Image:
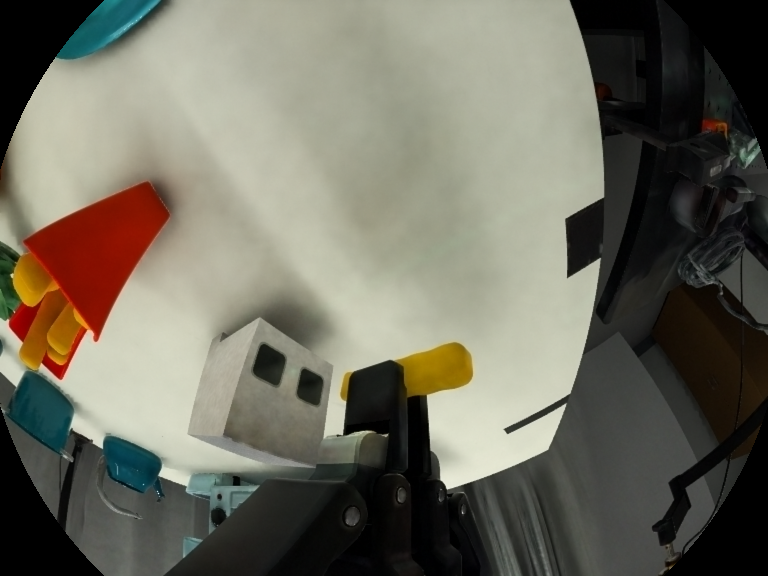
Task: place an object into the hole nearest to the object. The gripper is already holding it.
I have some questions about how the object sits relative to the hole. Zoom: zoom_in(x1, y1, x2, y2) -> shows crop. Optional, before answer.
zoom_in(230, 320, 440, 530)
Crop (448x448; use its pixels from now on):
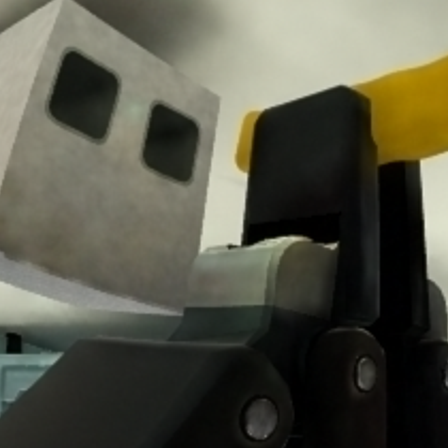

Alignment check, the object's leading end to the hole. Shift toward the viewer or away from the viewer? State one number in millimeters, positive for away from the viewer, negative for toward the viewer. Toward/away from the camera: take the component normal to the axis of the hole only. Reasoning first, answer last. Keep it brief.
Leading end at (251, 149), hole at (172, 143)
Gap along the axis ≈ 24.9 mm
Pushed straight in, it lands at (168, 168)
Its miss has a component of 10.5 px toward the viewer
Scale that way ≈ 3.29 px/mm
Offset = 10.5 / 3.29 = 3.2 mm
Answer: 3.2

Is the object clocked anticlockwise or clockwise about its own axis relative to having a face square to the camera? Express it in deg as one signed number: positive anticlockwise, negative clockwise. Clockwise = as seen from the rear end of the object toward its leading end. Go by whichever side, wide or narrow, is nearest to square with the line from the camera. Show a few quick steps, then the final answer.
Across its leading end, its midline runs from (246, 177) to (255, 123)
Square to the camera, that would run from (257, 178) to (245, 121)
So it's rolled about 30° clockwise
Answer: -30

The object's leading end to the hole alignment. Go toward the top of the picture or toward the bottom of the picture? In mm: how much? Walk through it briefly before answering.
Leading end at (251, 149), hole at (172, 143)
Gap along the axis ≈ 24.9 mm
Pushed straight in, it lands at (168, 168)
Its miss has a component of 23.6 px toward the bottom of the picture
Scale that way ≈ 4.46 px/mm
Offset = 23.6 / 4.46 = 5.3 mm
Answer: up, 5.3 mm

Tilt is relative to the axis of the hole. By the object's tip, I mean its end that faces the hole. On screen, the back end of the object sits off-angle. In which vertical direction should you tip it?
Up

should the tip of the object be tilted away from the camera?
no

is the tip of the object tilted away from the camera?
yes
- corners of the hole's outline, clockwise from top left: (154, 98), (200, 124), (190, 186), (140, 163)
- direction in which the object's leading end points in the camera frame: [-0.80, 0.36, 0.48]
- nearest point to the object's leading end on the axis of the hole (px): (254, 121)
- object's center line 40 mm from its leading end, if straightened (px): (438, 97)
